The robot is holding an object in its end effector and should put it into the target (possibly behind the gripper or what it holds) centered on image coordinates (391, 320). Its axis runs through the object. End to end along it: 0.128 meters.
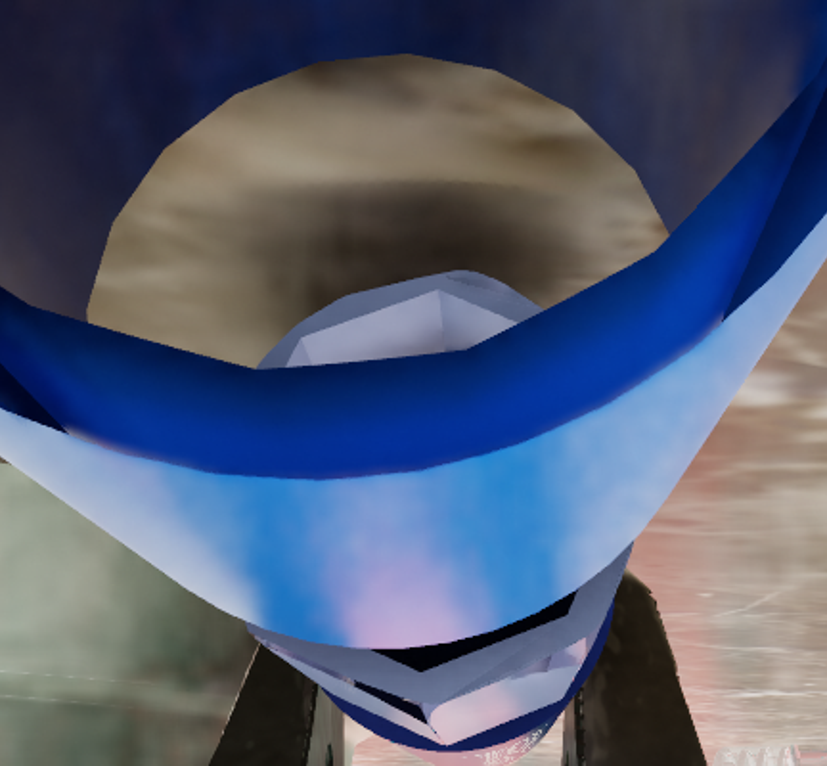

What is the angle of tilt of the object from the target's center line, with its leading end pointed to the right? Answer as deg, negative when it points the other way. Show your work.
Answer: Leading end at (427, 473)
50 mm back along its center line: (460, 629)
If it were straight, that would be at (446, 616)
The difference has a component of 11.9 px to the right
At about 13.18 px/mm, that's 11.9 / 13.18 = 0.9 mm
Its tail end leans asin(0.9 / 50) = 1° that way, so its leading end points to the left
Final answer: -1

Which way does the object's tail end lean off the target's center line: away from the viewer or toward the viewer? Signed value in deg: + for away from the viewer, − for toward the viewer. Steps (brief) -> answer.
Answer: Leading end at (427, 473)
50 mm back along its center line: (460, 629)
If it were straight, that would be at (446, 616)
The difference has a component of 15.4 px toward the viewer
At about 13.24 px/mm, that's 15.4 / 13.24 = 1.2 mm
Its tail end leans asin(1.2 / 50) = 1° that way, so its leading end points away from the viewer
Final answer: -1

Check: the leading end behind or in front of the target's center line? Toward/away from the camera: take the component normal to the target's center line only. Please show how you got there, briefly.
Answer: Leading end at (427, 473), target at (391, 320)
Gap along the axis ≈ 12.1 mm
Pushed straight in, it lands at (415, 389)
Its miss has a component of 72.1 px toward the viewer
Scale that way ≈ 29.96 px/mm
Offset = 72.1 / 29.96 = 2.4 mm
Final answer: in front
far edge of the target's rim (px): (351, 54)
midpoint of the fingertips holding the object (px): (469, 590)
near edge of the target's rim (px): (437, 621)
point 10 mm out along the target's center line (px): (405, 404)
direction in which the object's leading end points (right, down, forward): [0.03, -0.30, -0.95]
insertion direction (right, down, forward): [0.05, -0.28, -0.96]
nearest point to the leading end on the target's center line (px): (408, 417)
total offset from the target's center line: 2.4 mm
